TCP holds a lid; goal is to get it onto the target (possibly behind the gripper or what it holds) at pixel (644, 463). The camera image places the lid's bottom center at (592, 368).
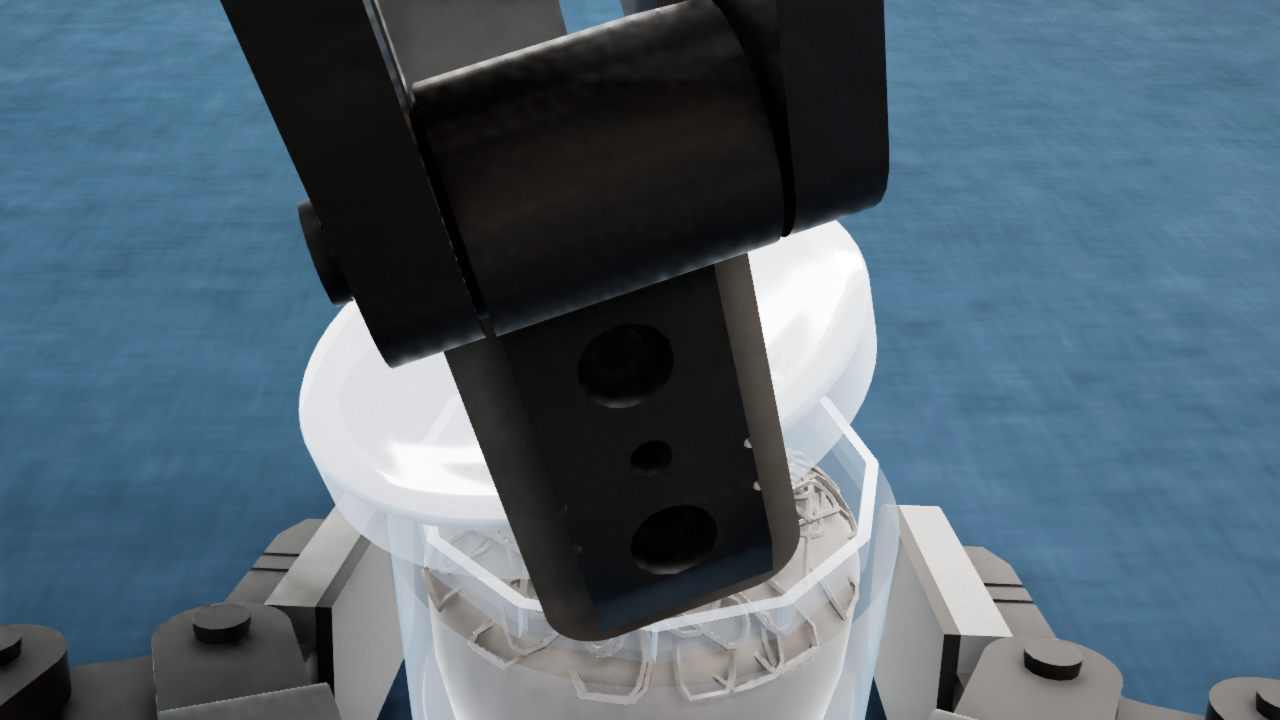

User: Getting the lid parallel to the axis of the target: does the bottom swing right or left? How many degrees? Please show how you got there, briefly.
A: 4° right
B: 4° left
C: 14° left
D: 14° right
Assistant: Bottom at (592, 368)
10 mm back along its center line: (569, 292)
If it were straight, that would be at (593, 286)
The difference has a component of 23.3 px left
At about 9.78 px/mm, that's 23.3 / 9.78 = 2.4 mm
Its tail end leans asin(2.4 / 10) = 14° that way, so its bottom points right
So: C
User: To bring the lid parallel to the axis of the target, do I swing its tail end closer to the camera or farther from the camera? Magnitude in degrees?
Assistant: farther, 4°
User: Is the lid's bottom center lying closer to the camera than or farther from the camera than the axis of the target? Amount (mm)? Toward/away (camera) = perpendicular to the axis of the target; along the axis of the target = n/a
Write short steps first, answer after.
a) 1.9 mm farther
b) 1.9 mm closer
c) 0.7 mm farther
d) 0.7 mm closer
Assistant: Bottom at (592, 368), target at (644, 463)
Gap along the axis ≈ 13.9 mm
Pushed straight on, it lands at (592, 473)
Its miss has a component of 10.3 px closer to the camera
Scale that way ≈ 5.33 px/mm
Offset = 10.3 / 5.33 = 1.9 mm
So: b
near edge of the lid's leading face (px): (588, 572)
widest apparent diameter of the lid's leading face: 570 px
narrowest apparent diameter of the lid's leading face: 332 px
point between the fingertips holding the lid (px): (581, 358)
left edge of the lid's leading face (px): (327, 416)
